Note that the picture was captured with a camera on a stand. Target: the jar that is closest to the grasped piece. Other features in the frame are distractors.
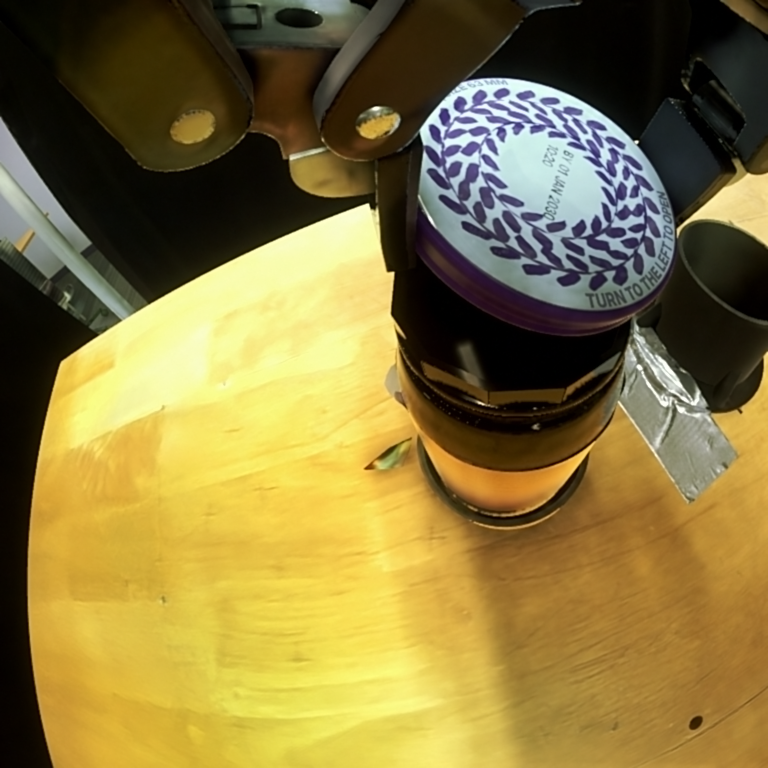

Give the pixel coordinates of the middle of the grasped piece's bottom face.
(539, 194)
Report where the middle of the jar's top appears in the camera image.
(512, 278)
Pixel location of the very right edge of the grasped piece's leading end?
(657, 235)
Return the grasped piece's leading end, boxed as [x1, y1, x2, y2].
[391, 100, 658, 336]
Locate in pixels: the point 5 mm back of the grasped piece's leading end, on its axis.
(547, 181)
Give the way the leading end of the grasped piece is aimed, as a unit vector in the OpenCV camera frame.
[0.00, 0.15, 0.99]
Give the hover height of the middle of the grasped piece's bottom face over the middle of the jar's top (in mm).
15.9 mm
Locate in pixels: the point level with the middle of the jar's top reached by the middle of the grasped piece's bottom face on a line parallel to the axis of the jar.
(538, 246)
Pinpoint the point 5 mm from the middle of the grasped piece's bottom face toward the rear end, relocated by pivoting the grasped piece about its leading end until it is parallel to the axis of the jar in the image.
(540, 176)
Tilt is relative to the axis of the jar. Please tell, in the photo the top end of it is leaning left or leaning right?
right
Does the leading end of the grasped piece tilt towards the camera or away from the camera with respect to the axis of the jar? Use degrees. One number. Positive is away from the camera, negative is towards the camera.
+16
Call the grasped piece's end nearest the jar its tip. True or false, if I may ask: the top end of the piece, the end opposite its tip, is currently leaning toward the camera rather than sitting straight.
True
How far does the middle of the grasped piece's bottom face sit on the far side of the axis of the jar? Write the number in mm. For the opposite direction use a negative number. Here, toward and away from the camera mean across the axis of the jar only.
+12.2
